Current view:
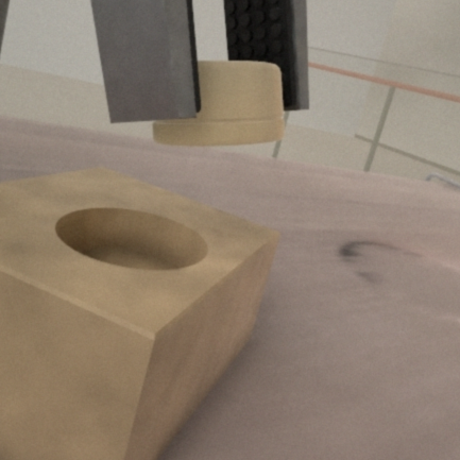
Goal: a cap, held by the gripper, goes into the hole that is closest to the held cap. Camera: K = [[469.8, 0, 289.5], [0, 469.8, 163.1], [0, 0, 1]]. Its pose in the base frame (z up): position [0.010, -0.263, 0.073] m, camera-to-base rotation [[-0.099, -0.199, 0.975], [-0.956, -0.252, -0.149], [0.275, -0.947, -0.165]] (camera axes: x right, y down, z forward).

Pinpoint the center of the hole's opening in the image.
[135, 235]
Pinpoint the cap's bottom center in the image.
[220, 139]
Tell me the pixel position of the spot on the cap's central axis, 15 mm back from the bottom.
[217, 74]
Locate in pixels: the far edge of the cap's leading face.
[219, 134]
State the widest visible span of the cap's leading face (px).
131 px
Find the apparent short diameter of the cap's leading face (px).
12 px
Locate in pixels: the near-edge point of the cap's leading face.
[221, 146]
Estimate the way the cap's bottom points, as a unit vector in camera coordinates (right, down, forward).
[0.01, 0.99, 0.14]
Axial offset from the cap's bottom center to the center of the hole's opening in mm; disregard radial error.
22.3 mm
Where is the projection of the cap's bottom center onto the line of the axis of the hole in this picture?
[160, 134]
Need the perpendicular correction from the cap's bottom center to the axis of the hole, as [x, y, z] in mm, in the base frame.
[-13.0, 11.9, 0.0]
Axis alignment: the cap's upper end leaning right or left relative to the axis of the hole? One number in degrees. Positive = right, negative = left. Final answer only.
-16
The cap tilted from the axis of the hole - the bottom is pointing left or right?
right
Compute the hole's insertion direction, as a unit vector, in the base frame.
[0.00, 0.00, -1.00]
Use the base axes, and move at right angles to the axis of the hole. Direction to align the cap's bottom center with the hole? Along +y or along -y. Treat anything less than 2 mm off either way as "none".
+y
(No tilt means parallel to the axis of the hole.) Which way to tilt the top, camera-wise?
Toward the camera.
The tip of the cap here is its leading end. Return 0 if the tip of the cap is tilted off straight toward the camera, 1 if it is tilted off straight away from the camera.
0
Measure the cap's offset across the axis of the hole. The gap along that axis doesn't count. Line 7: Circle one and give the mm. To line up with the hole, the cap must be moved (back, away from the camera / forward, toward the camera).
Forward, toward the camera, 12.2 mm
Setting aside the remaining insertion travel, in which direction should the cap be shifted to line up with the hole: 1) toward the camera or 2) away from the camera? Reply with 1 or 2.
1
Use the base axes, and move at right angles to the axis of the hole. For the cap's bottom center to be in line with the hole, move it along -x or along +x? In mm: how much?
-x, 13.0 mm
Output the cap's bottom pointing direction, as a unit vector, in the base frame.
[-0.06, -0.28, -0.96]
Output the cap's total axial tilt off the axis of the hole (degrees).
17°
